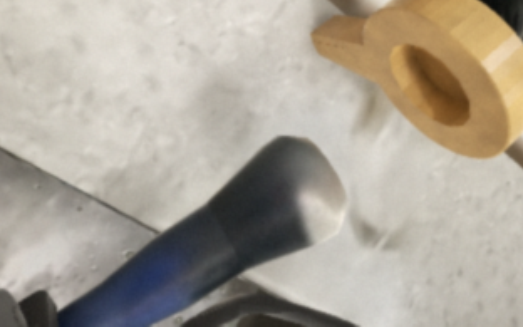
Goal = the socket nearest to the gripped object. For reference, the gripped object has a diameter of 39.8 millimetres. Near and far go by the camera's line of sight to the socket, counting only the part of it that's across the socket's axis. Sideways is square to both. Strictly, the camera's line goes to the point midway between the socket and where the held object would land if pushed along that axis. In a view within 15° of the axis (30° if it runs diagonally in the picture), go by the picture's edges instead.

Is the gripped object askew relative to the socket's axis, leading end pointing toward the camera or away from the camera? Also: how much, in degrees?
1° toward
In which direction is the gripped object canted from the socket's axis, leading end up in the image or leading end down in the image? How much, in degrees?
7° down
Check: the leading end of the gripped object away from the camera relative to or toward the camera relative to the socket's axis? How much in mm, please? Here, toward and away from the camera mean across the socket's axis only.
6 mm toward
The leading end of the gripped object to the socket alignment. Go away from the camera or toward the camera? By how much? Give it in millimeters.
6 mm away
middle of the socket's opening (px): (427, 85)
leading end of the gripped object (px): (323, 172)
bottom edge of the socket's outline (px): (464, 125)
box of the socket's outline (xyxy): [390, 43, 469, 126]
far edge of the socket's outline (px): (410, 100)
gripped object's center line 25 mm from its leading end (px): (265, 209)
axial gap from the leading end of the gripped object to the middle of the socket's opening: 58 mm
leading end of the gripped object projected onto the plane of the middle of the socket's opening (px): (433, 80)
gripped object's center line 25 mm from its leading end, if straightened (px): (270, 217)
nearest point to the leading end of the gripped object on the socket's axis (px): (321, 175)
